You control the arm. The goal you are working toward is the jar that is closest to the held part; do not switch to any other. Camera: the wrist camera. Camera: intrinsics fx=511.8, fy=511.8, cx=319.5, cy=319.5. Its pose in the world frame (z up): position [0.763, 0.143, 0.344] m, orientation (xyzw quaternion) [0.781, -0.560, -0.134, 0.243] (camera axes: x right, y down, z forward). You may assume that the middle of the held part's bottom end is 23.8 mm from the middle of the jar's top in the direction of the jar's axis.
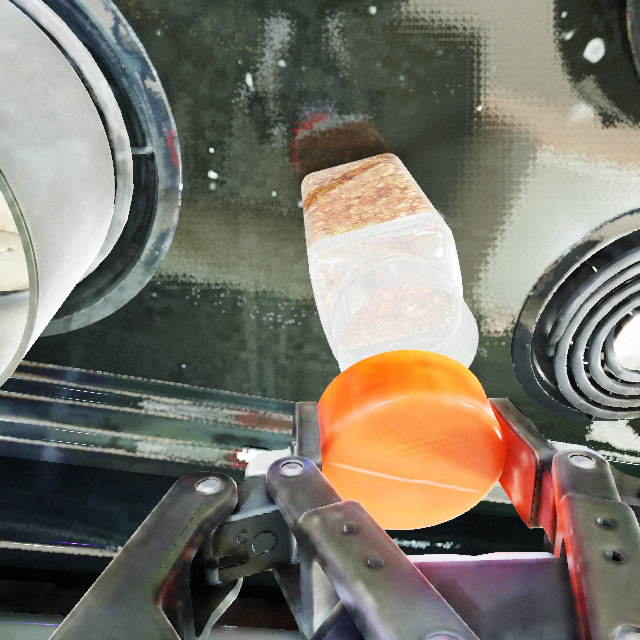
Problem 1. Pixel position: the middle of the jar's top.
(408, 349)
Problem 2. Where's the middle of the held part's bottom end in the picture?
(399, 419)
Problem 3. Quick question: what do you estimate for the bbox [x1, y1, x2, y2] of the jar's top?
[337, 287, 478, 403]
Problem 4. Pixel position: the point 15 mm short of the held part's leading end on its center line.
(408, 453)
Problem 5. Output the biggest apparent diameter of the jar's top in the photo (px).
144
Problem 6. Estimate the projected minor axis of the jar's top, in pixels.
113
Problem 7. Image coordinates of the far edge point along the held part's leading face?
(418, 475)
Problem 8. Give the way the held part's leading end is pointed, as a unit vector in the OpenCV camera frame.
[-0.04, -0.52, 0.85]
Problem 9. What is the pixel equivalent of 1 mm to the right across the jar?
2.9
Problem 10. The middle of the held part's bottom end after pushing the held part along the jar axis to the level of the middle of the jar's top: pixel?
(386, 373)
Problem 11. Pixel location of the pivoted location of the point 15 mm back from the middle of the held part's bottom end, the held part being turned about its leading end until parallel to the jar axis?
(409, 453)
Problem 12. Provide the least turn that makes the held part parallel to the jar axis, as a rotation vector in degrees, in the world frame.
[2, 0, 0]
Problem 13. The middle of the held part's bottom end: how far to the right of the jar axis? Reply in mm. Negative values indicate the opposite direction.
-9.8
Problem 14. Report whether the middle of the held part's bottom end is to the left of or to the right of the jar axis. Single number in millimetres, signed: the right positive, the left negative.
-9.8
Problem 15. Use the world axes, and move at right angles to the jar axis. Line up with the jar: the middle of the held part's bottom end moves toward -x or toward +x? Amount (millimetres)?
12.0 mm +x
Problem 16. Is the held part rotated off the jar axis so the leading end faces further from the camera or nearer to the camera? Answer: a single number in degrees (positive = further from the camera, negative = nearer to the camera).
1
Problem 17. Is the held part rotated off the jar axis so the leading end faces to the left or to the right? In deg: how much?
1 degree right
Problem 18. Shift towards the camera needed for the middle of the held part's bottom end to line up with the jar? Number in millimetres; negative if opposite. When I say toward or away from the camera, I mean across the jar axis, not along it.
7.5
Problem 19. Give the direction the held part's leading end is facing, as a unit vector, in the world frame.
[0.00, -0.03, -1.00]
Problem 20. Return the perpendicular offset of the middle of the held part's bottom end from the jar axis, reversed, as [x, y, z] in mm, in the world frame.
[12.0, -3.0, 0.0]
